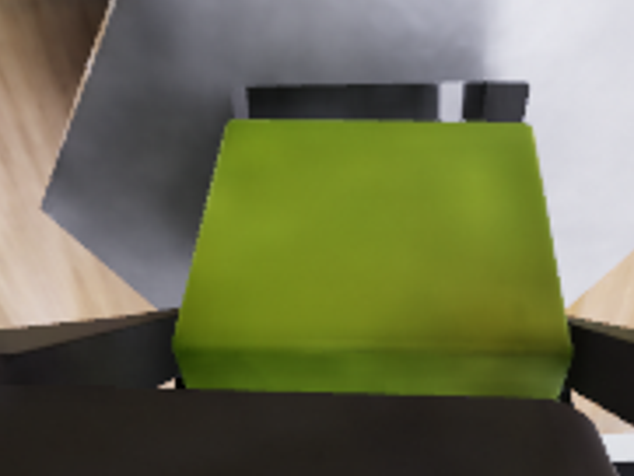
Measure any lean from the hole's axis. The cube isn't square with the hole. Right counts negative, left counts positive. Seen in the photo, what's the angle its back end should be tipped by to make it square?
-6°
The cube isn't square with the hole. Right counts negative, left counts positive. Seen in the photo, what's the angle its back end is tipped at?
6°
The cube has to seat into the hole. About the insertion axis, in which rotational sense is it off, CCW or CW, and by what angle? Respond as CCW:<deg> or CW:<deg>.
CCW:2
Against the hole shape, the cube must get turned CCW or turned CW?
CW
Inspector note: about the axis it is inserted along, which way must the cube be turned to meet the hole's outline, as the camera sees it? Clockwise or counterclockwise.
clockwise
